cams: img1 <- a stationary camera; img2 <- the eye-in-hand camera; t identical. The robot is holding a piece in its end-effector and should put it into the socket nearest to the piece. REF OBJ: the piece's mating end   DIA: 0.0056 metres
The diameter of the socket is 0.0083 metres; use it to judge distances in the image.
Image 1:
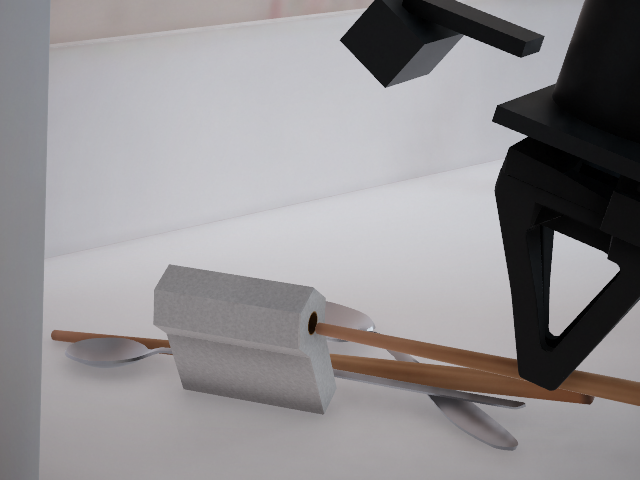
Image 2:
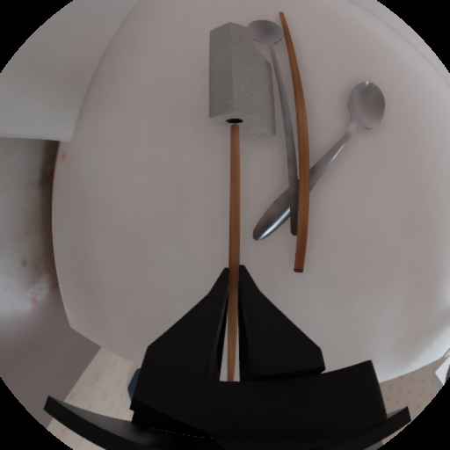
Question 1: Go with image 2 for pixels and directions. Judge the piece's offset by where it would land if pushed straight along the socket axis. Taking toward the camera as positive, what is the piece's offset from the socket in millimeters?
-1.6 mm
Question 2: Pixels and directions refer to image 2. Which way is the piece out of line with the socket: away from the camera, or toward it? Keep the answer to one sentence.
It is out of line away from the camera.
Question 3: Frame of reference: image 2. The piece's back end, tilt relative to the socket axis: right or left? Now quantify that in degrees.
Left, 0.7°
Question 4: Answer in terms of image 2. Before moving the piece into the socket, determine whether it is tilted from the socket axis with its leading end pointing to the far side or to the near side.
Near side
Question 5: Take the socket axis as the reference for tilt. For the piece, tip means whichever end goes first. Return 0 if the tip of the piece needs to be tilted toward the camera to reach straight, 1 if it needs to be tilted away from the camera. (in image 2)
1
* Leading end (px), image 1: (316, 327)
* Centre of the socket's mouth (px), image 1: (312, 323)
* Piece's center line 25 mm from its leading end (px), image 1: (377, 340)
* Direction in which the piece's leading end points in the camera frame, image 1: [-0.91, -0.17, 0.37]
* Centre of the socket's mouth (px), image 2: (234, 121)
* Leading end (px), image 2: (234, 124)
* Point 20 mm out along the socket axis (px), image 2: (235, 157)
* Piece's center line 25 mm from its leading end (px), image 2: (235, 170)
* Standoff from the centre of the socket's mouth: 1.7 mm
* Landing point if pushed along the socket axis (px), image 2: (234, 121)
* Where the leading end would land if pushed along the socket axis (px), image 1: (312, 327)
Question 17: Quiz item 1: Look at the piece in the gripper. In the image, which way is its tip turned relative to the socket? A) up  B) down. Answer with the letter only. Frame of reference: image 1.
A
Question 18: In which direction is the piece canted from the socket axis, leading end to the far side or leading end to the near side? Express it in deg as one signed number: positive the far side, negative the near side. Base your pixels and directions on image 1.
0.1
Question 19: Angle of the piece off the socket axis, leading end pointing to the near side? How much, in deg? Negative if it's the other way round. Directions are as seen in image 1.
-0.1
